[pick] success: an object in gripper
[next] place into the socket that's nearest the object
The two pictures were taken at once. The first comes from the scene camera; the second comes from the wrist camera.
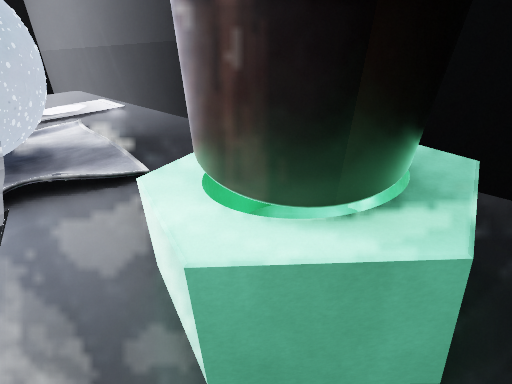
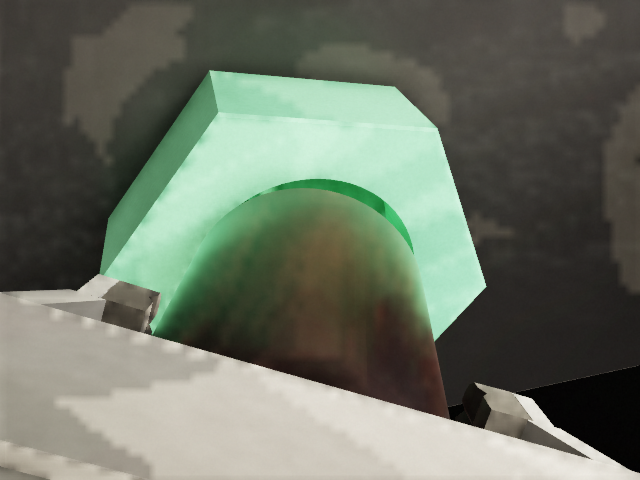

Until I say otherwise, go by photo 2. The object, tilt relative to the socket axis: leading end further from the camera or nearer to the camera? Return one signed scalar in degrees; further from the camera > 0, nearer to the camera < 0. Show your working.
Leading end at (304, 302)
30 mm back along its center line: (297, 350)
If it were straight, that would be at (322, 358)
The difference has a component of 12.3 px nearer to the camera
At about 2.5 px/mm, that's 12.3 / 2.5 = 4.9 mm
Its rear end leans asin(4.9 / 30) = 9° that way, so its leading end points further from the camera
So: 9
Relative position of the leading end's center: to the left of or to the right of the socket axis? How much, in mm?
2.5 mm left
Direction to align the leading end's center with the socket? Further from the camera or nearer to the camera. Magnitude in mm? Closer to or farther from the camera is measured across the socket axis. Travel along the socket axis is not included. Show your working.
Photo 2: leading end at (304, 302), socket at (307, 285)
Photo 1: leading end at (300, 138), socket at (302, 169)
Let g be the gap along the axis, d the offset away from photo 2's camera, and s the offset to the right in photo 2
s ≈ -2.5 mm
In photo 2 it looks 5.1 mm out along the axis: 0.58 g + 0.81 d + 0.01 s = 5.1
In photo 1 it looks 12.2 mm out along the axis: 0.93 g + 0.31 d + 0.2 s = 12.2
Solving: g = 15.2 mm, d = -4.5 mm
So: 4.5 mm further
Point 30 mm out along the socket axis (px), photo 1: (301, 97)
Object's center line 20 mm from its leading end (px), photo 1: (305, 89)
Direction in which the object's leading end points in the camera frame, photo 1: [0.00, 0.76, 0.66]
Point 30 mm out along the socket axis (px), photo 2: (323, 335)
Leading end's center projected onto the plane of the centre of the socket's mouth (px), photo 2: (297, 278)
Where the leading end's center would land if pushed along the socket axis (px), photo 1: (301, 173)
